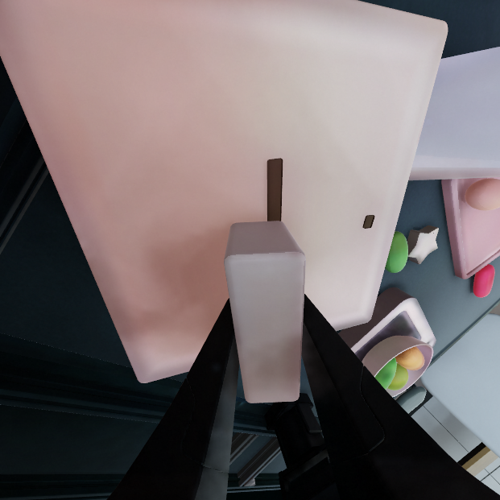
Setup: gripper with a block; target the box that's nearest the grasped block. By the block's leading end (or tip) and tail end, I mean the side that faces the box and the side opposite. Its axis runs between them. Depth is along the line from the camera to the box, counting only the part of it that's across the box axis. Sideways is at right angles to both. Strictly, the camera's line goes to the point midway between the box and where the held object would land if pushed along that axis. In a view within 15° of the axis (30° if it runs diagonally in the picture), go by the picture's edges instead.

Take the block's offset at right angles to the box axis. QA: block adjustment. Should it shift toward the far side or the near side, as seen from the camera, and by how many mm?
Near side, 19.3 mm
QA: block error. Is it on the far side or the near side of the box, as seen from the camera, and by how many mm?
Far side, 19.3 mm
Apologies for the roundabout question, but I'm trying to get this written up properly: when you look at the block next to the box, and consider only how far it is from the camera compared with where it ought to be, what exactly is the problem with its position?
It's too far from the camera
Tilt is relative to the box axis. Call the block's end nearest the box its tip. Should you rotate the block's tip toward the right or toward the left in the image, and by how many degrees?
Toward the left, 13°
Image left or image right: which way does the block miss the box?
Image left
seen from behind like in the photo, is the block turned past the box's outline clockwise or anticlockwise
anticlockwise
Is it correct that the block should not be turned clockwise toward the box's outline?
No
